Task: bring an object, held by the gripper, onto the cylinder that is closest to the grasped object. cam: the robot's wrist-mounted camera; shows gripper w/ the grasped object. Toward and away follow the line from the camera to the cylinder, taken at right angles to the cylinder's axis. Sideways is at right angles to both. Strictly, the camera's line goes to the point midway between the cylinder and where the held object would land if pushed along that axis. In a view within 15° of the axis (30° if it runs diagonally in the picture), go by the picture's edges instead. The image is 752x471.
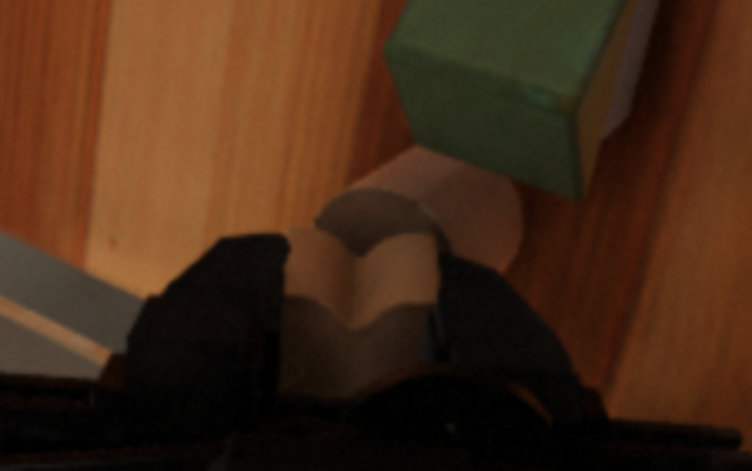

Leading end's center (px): [355, 299]
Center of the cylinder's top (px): [380, 268]
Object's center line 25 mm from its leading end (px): [352, 375]
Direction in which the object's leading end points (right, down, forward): [0.00, -0.29, 0.96]
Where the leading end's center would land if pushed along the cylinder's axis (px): [376, 281]
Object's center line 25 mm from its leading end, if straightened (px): [276, 363]
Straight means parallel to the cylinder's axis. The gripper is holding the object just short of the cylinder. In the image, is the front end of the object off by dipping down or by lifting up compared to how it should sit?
up
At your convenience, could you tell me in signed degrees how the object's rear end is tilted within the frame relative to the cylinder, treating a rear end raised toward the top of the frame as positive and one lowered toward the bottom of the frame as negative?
-19°
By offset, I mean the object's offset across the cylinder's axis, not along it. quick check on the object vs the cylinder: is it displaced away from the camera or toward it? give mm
away from the camera, 2 mm
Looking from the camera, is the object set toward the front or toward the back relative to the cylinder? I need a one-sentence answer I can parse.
It is set toward the back.
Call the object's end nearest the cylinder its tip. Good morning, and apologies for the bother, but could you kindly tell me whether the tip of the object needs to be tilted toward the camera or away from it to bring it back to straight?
Toward
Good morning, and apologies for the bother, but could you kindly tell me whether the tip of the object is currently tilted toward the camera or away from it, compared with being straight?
Away
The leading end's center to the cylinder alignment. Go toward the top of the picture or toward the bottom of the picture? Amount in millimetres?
Up, 1 mm
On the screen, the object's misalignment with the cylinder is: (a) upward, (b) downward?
(b) downward
